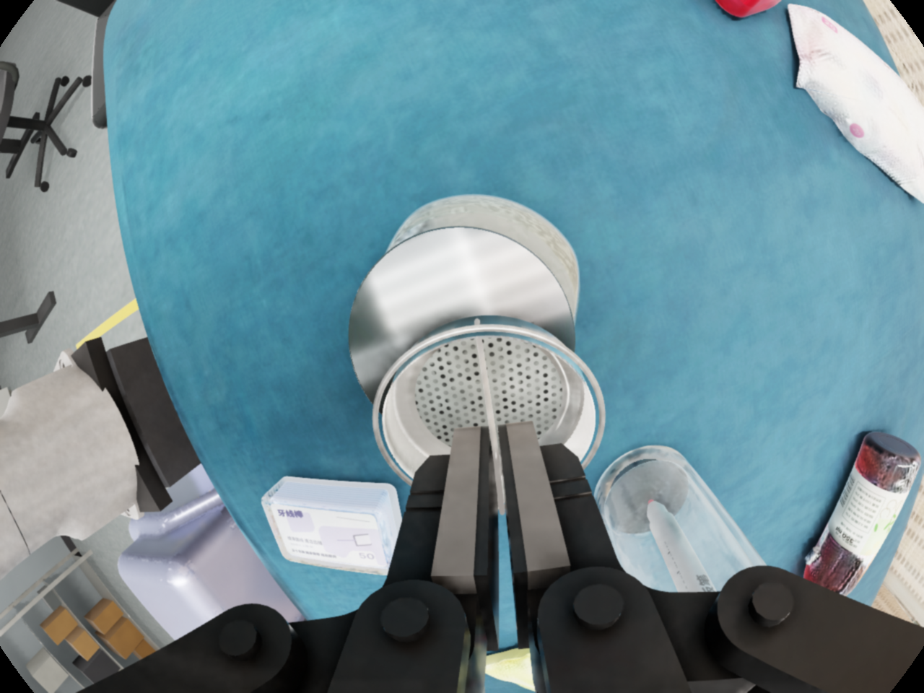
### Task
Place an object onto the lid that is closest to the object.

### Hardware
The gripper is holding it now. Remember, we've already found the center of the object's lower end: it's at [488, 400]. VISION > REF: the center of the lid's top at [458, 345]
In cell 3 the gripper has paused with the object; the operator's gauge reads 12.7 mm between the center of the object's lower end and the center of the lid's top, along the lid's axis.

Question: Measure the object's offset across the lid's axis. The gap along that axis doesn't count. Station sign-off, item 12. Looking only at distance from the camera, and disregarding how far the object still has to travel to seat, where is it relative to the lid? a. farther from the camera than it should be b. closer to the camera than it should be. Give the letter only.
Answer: a
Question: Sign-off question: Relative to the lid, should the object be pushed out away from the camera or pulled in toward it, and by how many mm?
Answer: In toward the camera, 8.4 mm
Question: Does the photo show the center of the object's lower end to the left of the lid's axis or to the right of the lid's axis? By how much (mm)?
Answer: right, 11.0 mm
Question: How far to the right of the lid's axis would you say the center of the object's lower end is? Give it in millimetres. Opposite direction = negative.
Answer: 11.0
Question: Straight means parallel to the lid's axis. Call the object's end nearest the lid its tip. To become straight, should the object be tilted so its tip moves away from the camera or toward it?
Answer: It should be tilted so its tip moves away from the camera.
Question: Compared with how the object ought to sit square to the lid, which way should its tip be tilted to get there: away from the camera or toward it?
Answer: Away from the camera
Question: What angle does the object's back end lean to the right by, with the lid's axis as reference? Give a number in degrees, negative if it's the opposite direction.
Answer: 5.2
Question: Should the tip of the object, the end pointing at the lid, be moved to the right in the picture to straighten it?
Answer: Yes
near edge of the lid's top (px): [485, 228]
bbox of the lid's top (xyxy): [347, 225, 574, 449]
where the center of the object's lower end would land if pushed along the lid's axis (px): [490, 383]
